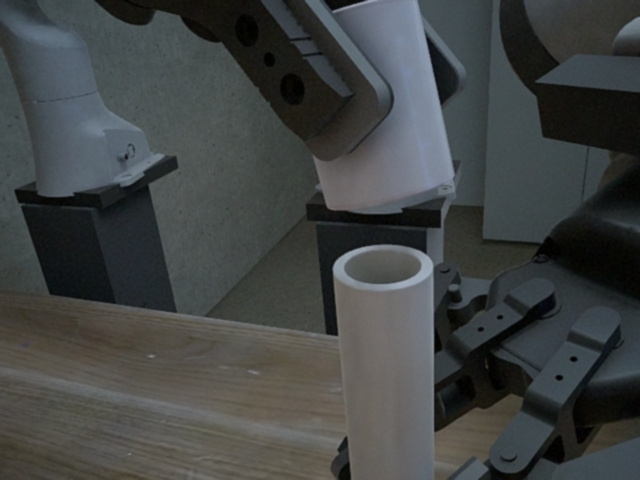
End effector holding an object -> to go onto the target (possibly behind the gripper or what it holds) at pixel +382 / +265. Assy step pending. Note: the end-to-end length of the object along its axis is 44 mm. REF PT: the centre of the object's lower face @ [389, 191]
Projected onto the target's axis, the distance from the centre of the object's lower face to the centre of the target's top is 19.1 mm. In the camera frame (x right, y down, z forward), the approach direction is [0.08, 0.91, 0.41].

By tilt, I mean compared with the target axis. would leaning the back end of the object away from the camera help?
no
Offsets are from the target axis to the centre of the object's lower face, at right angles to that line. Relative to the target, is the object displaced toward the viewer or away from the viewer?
Away from the viewer
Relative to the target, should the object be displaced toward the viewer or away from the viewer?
Toward the viewer
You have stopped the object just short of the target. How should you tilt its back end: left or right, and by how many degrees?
Right, 11°
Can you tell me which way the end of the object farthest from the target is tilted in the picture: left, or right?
Left
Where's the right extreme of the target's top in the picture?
[433, 263]
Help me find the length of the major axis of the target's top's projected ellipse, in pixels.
101 px
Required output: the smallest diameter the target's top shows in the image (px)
46 px
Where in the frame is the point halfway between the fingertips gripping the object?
[389, 101]
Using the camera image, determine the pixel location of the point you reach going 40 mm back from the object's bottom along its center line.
[352, 35]
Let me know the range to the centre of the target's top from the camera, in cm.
14.6 cm
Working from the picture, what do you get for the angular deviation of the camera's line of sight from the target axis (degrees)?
63°
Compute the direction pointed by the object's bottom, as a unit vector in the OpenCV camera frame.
[0.26, 0.94, 0.20]
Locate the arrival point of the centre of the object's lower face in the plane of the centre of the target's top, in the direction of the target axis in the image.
[391, 257]
